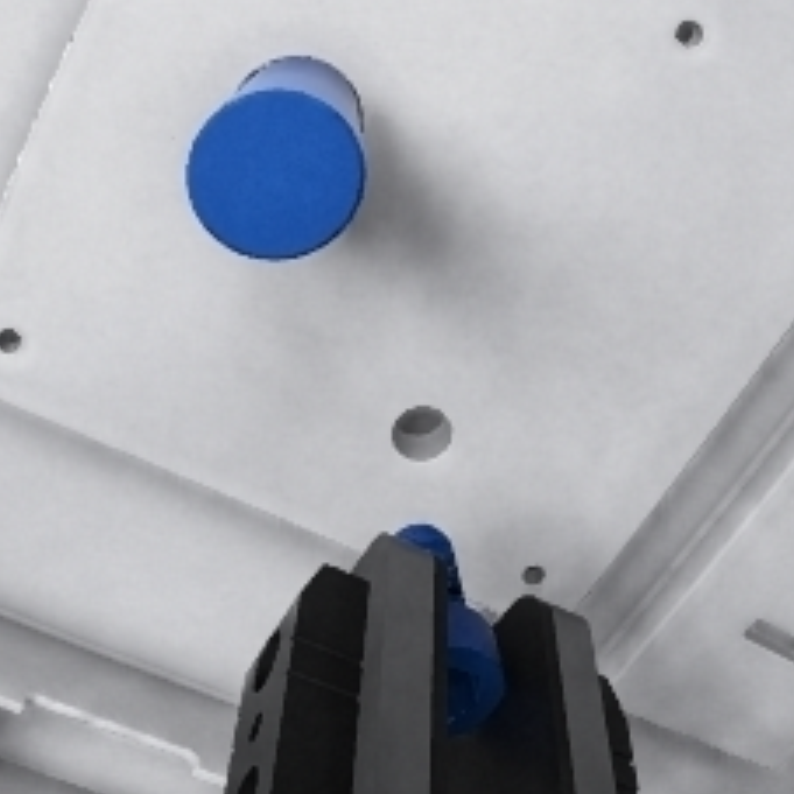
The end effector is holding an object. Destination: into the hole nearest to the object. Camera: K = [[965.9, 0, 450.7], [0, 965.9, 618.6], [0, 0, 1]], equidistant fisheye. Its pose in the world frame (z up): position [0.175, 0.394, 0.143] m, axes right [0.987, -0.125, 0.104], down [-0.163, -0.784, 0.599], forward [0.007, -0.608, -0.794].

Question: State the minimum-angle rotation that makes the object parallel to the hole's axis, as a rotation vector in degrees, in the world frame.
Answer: [1, -1, 0]
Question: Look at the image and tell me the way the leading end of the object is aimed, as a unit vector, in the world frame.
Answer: [-0.02, -0.01, -1.00]
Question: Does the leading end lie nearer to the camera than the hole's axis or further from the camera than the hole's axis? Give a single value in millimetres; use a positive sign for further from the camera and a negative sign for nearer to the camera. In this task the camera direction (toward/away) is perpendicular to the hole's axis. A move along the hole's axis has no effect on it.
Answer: +3.4
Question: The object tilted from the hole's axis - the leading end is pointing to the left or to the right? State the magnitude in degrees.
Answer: Can't tell exactly from this view: somewhere between 30 degrees left and 4 degrees right. I'd look again from closer, or from another side.
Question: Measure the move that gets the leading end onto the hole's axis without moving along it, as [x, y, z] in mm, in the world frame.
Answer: [2.8, 3.4, 0.0]
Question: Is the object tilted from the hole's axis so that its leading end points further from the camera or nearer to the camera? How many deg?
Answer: Hard to tell from this view: somewhere between 13 degrees nearer and 21 degrees further. A closer look or another angle would help.
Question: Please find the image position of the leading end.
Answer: (420, 550)
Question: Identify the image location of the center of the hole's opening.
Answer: (422, 434)
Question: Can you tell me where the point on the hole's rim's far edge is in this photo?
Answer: (426, 460)
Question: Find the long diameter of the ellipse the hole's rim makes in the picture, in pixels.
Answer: 60 px
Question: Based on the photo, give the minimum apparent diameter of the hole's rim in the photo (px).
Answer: 53 px
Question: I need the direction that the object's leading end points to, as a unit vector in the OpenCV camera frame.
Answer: [-0.12, -0.59, 0.80]
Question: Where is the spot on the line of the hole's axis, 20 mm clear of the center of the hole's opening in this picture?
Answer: (434, 501)
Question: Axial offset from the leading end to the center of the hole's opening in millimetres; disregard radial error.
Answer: 25.7 mm
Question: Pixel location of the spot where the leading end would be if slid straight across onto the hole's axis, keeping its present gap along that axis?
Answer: (438, 524)
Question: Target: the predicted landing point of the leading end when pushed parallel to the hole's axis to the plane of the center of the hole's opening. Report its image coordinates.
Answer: (406, 457)
